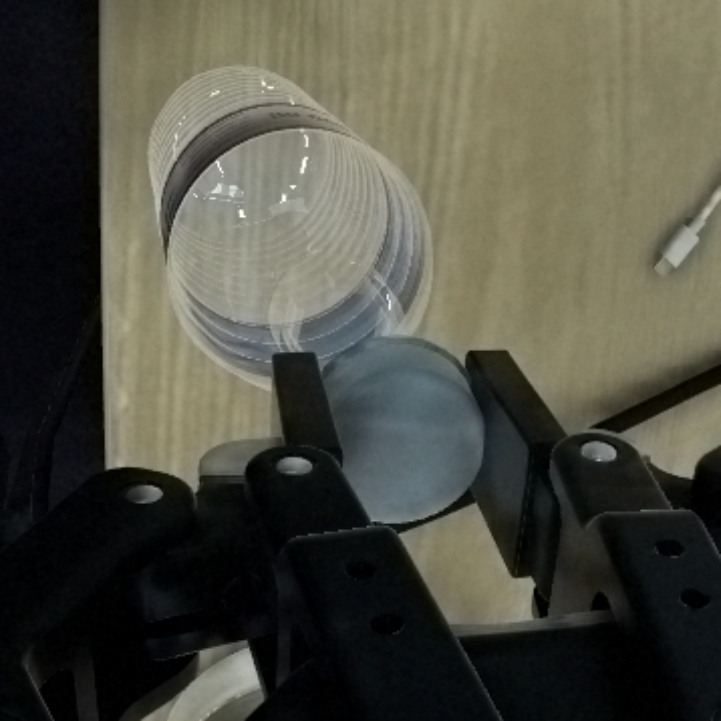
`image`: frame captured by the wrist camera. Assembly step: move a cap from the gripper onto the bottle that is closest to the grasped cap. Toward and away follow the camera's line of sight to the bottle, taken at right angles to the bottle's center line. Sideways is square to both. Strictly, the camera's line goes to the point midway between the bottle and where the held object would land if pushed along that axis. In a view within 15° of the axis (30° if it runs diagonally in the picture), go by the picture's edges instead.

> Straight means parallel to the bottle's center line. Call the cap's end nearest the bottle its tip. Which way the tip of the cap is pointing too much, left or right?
It points too much to the right.
